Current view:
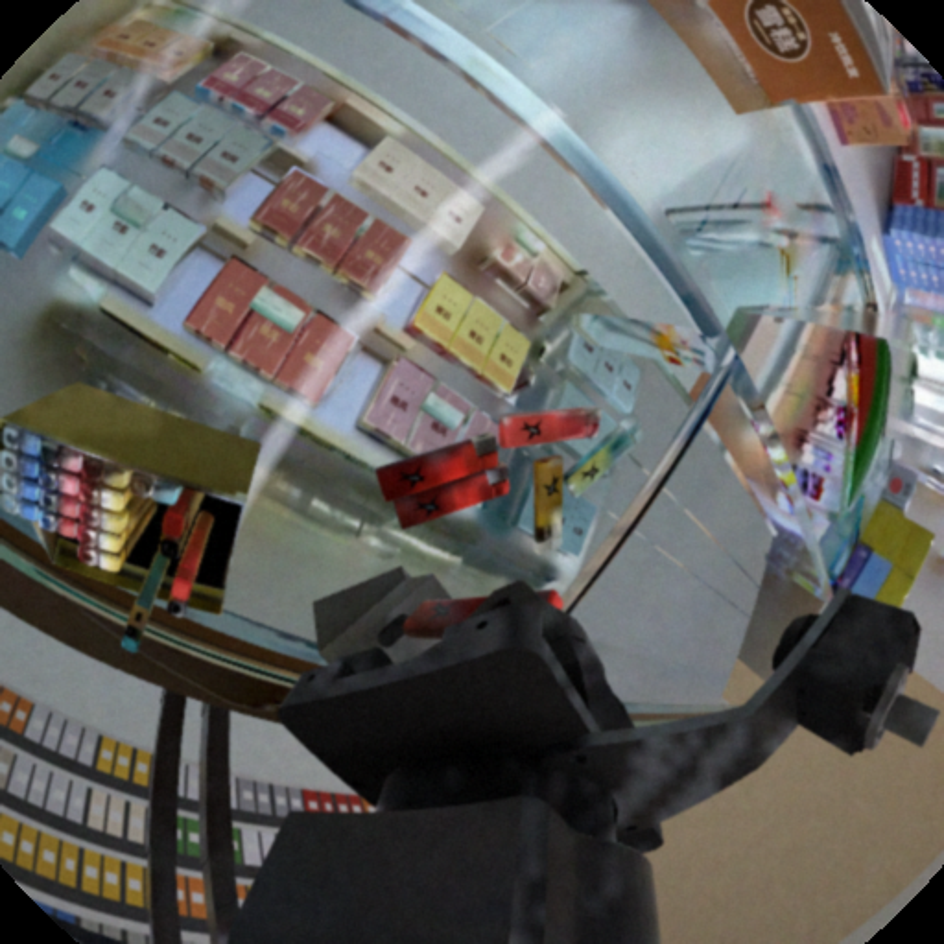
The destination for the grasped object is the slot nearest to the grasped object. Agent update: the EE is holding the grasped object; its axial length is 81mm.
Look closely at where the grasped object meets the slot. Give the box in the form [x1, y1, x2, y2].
[320, 540, 510, 730]
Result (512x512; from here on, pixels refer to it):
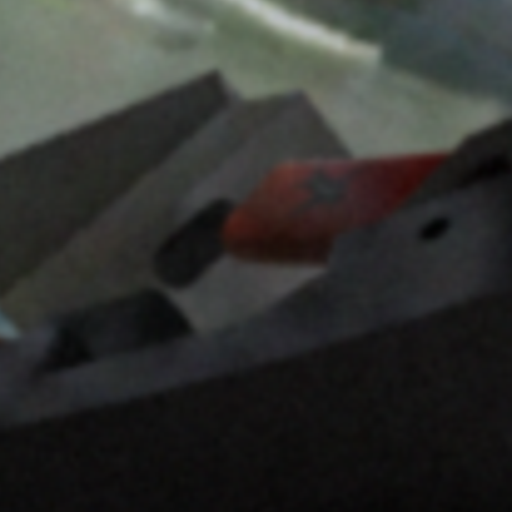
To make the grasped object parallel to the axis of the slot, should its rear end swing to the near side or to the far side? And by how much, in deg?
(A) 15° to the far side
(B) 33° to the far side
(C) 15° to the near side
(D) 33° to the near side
C
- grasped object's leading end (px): (260, 212)
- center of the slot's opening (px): (199, 244)
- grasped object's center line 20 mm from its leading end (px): (332, 212)
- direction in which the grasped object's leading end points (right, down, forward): [-0.73, 0.25, 0.64]
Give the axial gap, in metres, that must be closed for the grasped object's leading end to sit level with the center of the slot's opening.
Unclear from this far: about 0.0090 to 0.0350 m. A closer look would settle it.
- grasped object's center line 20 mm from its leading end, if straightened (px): (308, 213)
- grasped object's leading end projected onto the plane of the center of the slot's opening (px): (199, 210)
